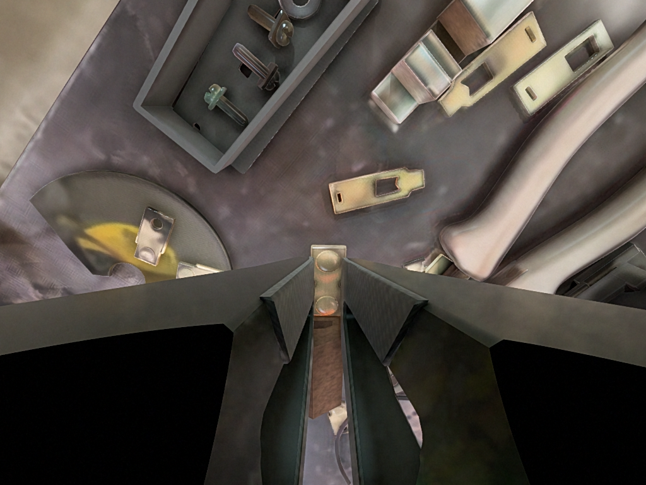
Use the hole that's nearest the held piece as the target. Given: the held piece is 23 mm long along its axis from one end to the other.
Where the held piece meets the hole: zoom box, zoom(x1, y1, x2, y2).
zoom(250, 220, 390, 360)
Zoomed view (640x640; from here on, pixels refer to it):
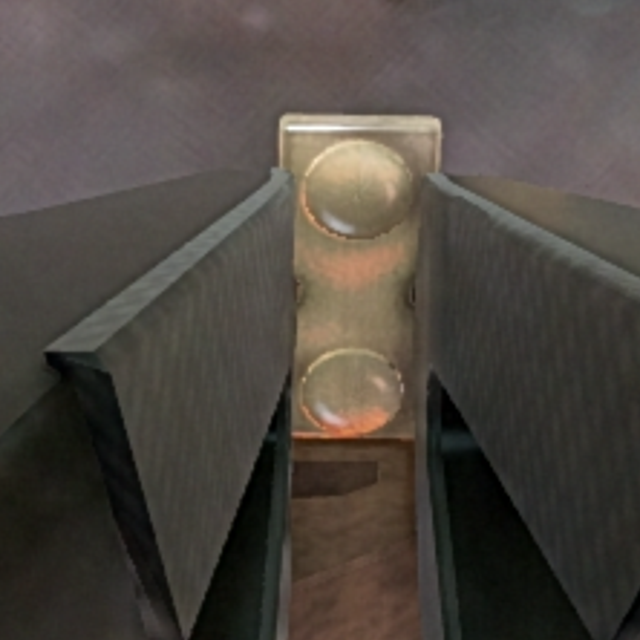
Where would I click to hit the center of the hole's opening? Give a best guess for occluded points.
(293, 478)
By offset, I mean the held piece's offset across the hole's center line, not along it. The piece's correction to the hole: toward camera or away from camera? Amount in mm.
Toward camera, 3.4 mm.
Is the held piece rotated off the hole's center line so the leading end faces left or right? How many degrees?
0.5 degrees left
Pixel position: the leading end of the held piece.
(350, 436)
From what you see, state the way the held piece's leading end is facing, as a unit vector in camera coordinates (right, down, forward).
[-0.02, 0.90, 0.43]
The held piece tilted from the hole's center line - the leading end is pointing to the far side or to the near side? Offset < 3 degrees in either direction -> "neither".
Far side
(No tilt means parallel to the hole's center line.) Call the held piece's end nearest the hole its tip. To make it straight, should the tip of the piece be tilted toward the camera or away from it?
The tip should be tilted 4.5° toward the camera.
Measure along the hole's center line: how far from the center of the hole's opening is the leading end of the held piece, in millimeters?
0.9 mm
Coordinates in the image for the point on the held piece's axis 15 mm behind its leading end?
(357, 245)
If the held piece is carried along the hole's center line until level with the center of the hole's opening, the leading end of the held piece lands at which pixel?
(350, 447)
